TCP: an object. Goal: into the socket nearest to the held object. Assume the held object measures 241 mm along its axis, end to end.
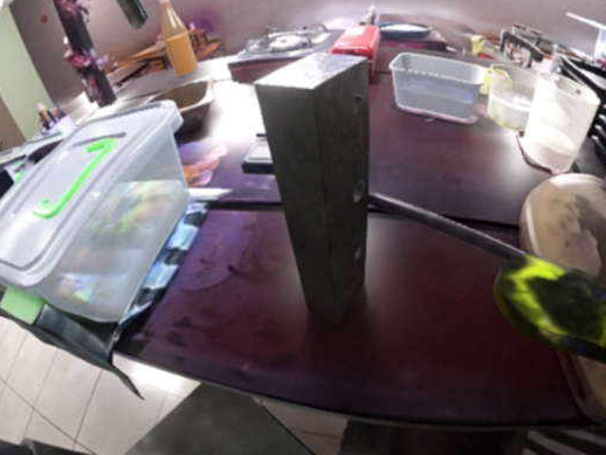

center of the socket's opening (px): [359, 191]
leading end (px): [369, 197]
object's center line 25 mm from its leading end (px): [409, 211]
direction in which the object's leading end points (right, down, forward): [-0.80, -0.38, 0.46]
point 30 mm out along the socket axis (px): [406, 208]
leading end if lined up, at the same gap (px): [369, 195]
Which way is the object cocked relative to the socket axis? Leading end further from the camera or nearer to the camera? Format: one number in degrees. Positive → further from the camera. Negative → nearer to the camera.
2
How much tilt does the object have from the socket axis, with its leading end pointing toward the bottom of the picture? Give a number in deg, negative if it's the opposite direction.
1
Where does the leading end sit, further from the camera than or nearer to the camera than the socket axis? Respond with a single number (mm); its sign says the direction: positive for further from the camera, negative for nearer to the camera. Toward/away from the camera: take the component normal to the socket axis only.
1.5
